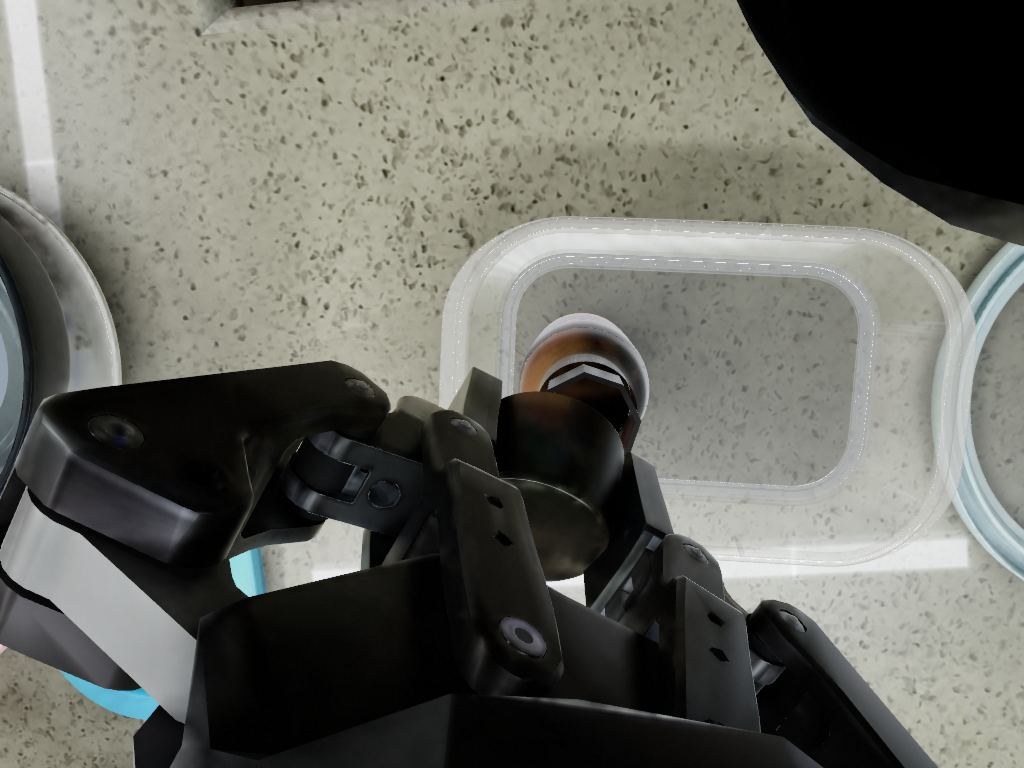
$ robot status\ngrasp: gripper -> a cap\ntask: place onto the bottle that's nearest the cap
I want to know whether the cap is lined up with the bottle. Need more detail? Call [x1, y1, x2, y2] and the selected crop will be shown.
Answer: [450, 310, 720, 580]
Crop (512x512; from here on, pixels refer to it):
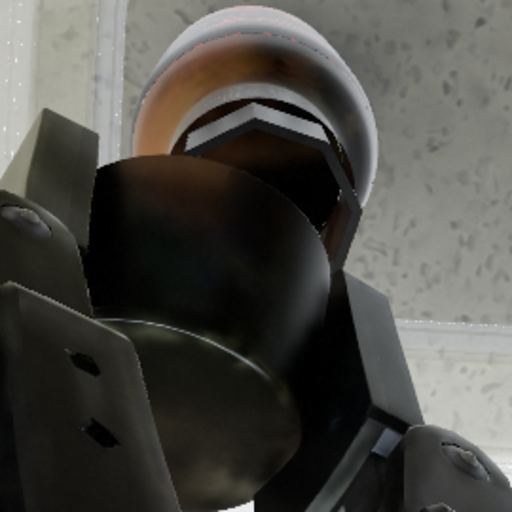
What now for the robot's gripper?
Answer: Tilt the cap's tail end 9.8° to the right and 33.1° toward the top of the picture, pivoting on its leading end. Move the cap 9.1 mm to the right and 1.3 mm toward the bottom of the picture. Then slide it straight on.
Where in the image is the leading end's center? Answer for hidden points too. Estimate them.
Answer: [188, 260]
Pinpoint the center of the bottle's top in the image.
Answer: [260, 218]
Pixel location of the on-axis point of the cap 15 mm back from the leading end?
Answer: [161, 354]
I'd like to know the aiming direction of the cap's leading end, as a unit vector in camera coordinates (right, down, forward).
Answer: [0.23, -0.64, 0.73]
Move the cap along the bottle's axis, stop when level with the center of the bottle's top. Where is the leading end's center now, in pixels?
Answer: [196, 208]
